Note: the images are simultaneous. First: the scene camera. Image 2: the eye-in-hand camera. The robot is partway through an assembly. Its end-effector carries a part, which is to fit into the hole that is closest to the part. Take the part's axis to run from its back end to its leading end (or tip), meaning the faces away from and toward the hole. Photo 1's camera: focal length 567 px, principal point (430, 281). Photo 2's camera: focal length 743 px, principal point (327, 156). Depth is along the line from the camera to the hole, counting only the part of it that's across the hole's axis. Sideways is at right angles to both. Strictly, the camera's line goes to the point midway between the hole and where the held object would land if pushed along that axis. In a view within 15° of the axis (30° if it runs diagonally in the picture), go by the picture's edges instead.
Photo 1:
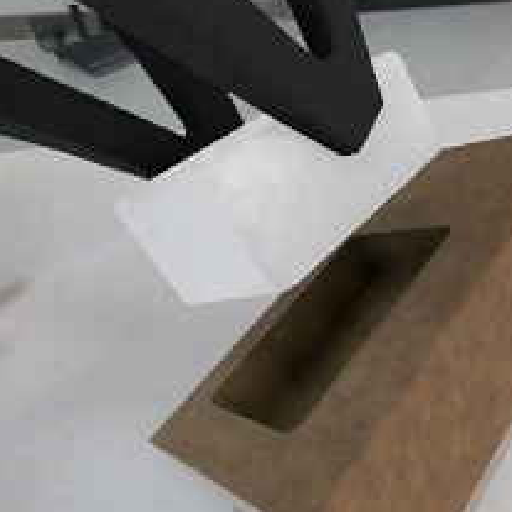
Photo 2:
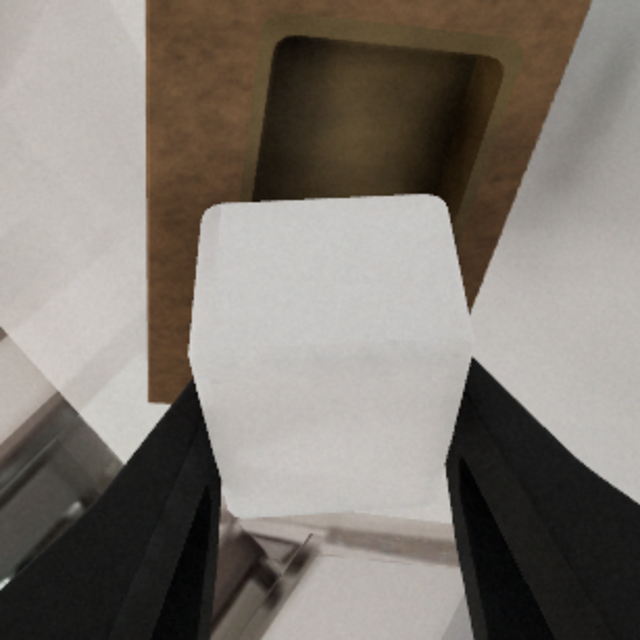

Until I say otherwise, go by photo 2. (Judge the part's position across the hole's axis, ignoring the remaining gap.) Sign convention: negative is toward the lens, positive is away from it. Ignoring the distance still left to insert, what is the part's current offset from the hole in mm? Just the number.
7.9
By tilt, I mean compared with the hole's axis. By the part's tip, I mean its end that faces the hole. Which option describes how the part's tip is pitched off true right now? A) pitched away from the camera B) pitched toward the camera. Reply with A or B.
B
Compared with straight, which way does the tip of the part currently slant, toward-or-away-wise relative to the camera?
Toward the camera
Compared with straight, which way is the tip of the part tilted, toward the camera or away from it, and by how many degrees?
Toward the camera, 8.5°
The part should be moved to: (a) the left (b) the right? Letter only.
b
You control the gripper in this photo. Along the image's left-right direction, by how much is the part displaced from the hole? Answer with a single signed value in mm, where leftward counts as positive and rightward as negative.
+6.9 mm
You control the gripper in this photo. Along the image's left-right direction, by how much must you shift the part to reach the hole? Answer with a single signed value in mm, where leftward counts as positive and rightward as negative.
-6.9 mm
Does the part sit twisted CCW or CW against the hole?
It sits twisted 9.6° CCW.
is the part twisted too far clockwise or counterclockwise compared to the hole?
counterclockwise
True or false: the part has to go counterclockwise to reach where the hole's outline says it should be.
False.
